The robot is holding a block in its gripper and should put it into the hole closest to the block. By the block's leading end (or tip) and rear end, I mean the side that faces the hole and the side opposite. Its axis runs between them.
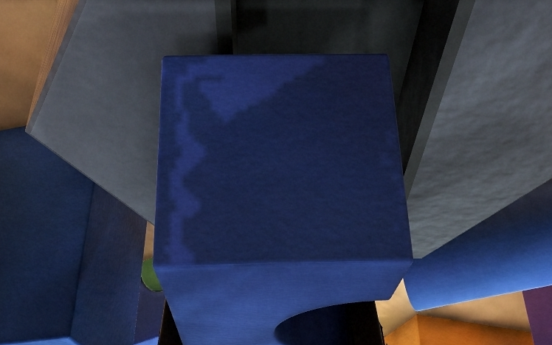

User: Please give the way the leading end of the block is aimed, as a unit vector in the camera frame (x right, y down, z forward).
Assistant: [-0.03, -0.92, 0.40]
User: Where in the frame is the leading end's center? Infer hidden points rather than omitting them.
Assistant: (269, 165)
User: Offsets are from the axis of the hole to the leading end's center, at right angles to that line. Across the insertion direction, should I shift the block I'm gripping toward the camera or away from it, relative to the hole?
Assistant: I should shift it toward the camera.
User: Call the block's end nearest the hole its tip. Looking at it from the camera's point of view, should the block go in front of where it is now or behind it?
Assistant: front
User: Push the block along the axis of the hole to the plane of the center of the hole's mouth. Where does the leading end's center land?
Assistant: (269, 142)
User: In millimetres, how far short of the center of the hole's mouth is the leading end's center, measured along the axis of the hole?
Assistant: 6 mm
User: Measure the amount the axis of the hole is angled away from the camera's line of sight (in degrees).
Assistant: 50
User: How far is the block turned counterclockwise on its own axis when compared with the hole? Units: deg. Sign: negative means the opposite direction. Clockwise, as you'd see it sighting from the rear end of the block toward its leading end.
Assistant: -1
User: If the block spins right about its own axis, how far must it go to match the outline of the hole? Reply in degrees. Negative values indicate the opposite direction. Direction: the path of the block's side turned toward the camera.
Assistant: -1
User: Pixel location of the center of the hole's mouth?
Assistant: (326, 134)
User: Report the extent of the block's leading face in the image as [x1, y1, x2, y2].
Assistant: [160, 50, 389, 235]
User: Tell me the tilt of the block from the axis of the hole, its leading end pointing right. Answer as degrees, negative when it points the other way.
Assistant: -1
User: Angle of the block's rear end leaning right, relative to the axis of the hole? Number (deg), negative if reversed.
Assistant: 1
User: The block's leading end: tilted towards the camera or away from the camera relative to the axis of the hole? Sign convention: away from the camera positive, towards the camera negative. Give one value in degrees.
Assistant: -7
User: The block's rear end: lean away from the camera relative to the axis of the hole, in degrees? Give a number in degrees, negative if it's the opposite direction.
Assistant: 7
